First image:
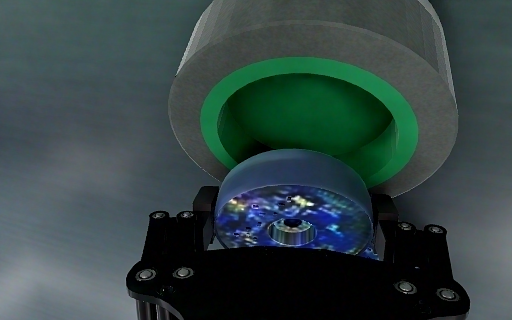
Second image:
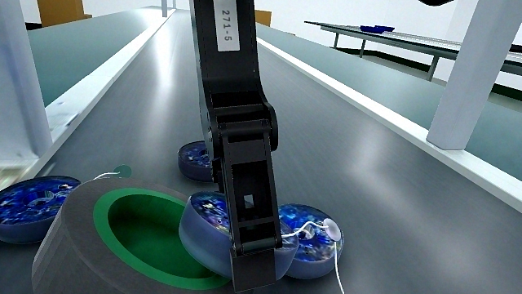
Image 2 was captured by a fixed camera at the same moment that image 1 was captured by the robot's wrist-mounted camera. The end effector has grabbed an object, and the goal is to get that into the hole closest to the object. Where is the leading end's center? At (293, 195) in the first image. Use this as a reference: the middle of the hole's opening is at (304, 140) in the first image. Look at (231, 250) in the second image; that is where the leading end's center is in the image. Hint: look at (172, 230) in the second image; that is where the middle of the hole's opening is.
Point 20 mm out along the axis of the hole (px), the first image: (299, 185)
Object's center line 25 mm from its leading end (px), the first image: (291, 244)
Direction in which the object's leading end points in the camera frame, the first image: [0.08, -0.73, 0.68]
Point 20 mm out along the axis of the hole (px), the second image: (190, 200)
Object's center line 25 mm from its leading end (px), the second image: (248, 209)
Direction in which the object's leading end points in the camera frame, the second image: [-0.39, 0.92, 0.08]
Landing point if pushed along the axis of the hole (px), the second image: (227, 256)
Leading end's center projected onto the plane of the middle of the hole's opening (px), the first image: (294, 186)

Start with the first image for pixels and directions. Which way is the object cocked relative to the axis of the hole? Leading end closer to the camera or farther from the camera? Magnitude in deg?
Farther, 7°

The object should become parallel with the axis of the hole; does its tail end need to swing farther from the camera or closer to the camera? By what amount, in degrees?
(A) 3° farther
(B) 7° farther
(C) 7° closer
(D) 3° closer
B

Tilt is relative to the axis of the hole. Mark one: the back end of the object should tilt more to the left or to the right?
left

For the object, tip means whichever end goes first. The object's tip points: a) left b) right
a

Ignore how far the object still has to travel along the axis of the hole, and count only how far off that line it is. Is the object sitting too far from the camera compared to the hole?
Yes

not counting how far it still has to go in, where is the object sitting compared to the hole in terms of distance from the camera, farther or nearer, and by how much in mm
farther, 33.7 mm

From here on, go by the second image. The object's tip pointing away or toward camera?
toward
